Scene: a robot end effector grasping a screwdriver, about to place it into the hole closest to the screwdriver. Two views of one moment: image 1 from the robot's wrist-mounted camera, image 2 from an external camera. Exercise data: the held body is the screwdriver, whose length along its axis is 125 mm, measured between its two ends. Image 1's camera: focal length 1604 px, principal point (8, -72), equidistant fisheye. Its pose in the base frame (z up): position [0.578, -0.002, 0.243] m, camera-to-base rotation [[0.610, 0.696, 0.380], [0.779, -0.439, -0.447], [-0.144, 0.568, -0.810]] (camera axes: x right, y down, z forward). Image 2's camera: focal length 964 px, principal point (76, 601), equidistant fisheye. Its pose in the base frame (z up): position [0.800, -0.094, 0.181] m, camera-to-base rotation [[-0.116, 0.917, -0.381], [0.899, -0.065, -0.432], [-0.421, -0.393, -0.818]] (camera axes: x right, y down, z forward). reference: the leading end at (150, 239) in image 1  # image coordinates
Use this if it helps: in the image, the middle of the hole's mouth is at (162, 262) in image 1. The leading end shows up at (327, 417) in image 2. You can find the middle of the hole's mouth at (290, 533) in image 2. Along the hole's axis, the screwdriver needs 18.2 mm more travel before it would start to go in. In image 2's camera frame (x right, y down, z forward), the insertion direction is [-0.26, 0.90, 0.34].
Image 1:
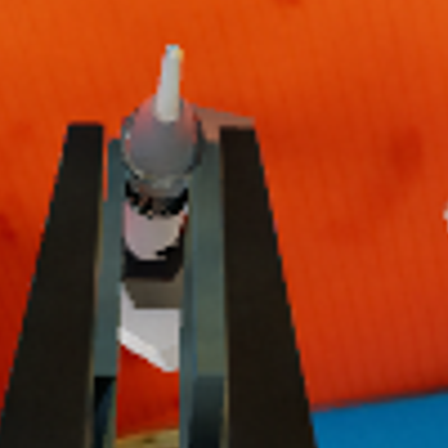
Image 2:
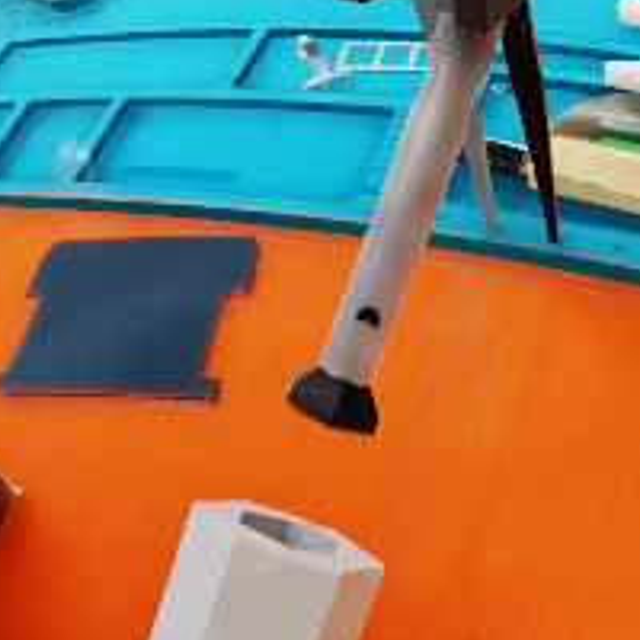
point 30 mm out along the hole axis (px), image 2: (354, 341)
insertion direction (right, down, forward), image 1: [0.18, 0.40, 0.90]
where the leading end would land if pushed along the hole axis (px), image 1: (160, 262)
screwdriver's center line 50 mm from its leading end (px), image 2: (447, 94)
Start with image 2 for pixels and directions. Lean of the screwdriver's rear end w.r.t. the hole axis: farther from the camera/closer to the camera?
closer
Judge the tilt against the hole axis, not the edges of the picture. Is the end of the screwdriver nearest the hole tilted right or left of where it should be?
left
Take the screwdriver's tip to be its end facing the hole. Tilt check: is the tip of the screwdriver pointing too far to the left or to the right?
left
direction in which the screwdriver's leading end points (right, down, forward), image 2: [-0.27, 0.84, 0.47]
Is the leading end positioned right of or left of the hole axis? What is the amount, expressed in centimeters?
0.0 cm
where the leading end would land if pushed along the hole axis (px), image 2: (289, 532)
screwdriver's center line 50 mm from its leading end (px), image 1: (156, 190)
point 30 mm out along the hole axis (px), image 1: (145, 222)
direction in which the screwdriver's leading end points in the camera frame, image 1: [0.07, 0.31, 0.95]
